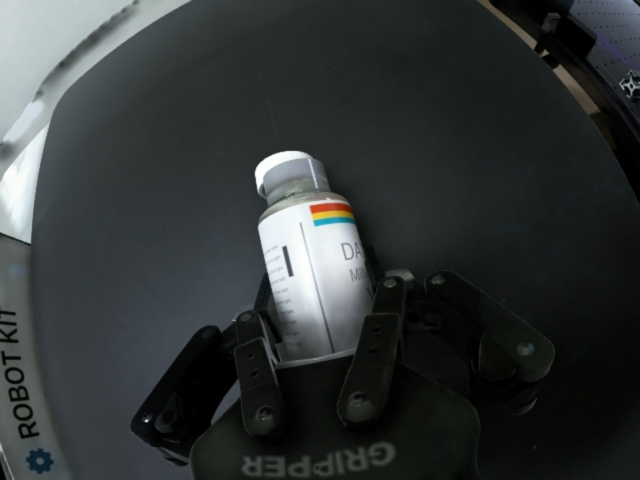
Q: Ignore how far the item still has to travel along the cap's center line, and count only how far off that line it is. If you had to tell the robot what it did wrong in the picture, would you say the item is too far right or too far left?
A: I'd say it's too far right.
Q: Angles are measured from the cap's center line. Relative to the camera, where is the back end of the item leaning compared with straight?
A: Away from the camera
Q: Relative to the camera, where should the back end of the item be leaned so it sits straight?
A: Toward the camera
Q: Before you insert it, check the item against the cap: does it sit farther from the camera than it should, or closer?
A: Closer
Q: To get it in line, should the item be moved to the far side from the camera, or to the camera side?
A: To the far side from the camera, 22.1 mm.
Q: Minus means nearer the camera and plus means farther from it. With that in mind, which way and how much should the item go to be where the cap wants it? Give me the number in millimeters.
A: +22.1 mm
